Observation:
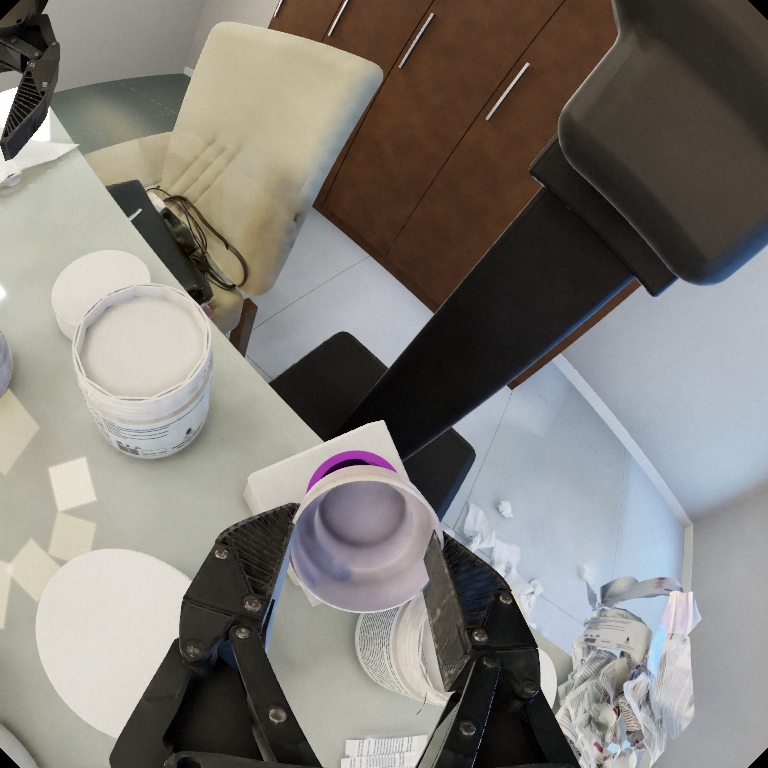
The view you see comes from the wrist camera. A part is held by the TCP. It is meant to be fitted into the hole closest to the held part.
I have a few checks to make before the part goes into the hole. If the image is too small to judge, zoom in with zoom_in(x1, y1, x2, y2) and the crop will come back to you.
zoom_in(300, 460, 480, 640)
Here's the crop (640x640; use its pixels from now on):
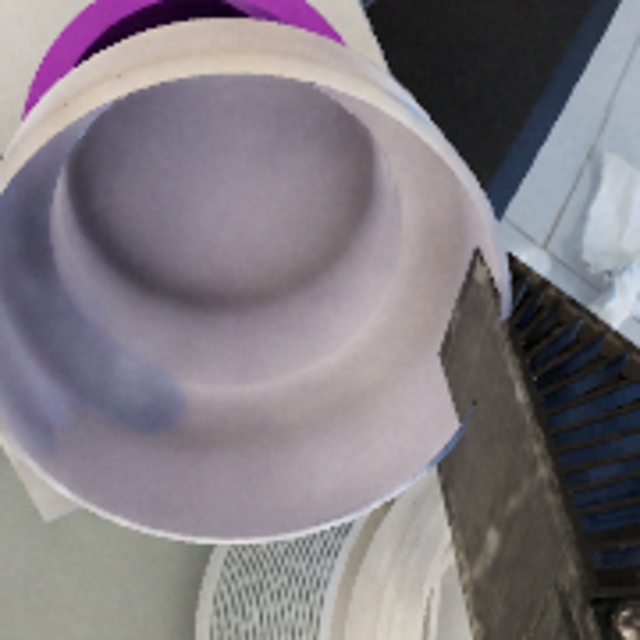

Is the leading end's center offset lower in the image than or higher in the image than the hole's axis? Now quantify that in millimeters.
3 mm lower

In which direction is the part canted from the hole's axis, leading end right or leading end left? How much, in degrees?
12° right

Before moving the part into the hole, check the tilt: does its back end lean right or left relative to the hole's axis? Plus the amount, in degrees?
12° left

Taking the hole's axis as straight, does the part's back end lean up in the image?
No

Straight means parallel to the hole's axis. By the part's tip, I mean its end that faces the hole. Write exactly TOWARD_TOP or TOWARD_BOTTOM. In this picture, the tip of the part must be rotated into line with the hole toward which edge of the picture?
TOWARD_BOTTOM
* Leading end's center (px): (220, 167)
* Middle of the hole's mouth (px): (201, 145)
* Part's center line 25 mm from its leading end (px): (225, 226)
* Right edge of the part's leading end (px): (365, 169)
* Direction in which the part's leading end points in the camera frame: [-0.09, 0.00, 1.00]
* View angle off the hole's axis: 15°
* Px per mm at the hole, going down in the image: 6.2
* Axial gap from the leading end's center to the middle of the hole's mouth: 5 mm
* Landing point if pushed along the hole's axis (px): (212, 161)
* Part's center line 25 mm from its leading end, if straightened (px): (263, 196)
